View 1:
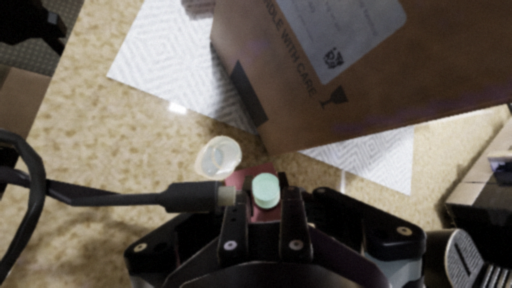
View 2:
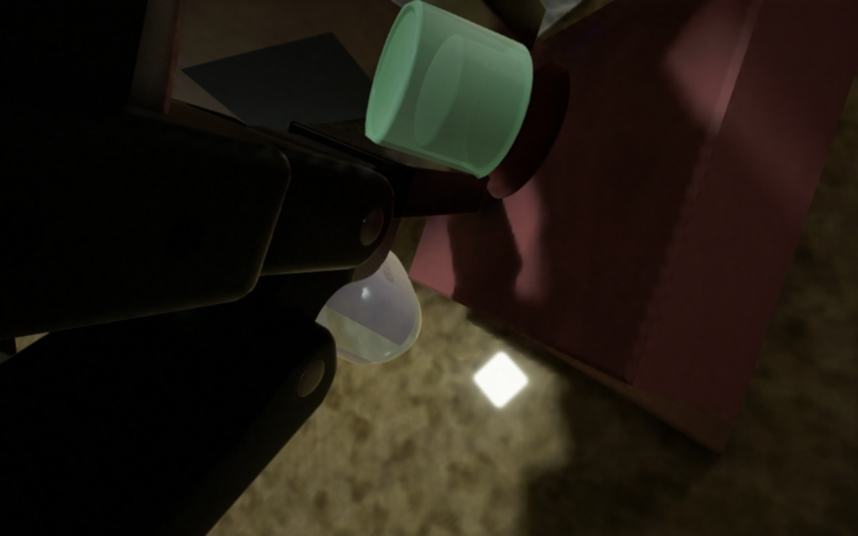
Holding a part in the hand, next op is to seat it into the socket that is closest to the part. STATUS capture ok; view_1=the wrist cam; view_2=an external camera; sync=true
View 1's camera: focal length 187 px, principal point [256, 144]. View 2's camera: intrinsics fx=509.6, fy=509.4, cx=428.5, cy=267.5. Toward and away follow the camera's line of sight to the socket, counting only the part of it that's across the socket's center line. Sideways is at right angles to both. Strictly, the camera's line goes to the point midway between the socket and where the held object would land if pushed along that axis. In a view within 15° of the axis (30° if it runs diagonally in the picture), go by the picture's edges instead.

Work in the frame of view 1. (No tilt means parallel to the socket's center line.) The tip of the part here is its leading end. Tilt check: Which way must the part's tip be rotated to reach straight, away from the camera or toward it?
The tip must be rotated 3° toward the camera.
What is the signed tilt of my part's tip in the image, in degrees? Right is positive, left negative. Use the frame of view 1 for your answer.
4°
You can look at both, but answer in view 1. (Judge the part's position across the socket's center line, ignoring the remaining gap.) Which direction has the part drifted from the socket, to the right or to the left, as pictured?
It has drifted to the right.
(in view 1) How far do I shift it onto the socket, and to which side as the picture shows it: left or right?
1 mm to the left
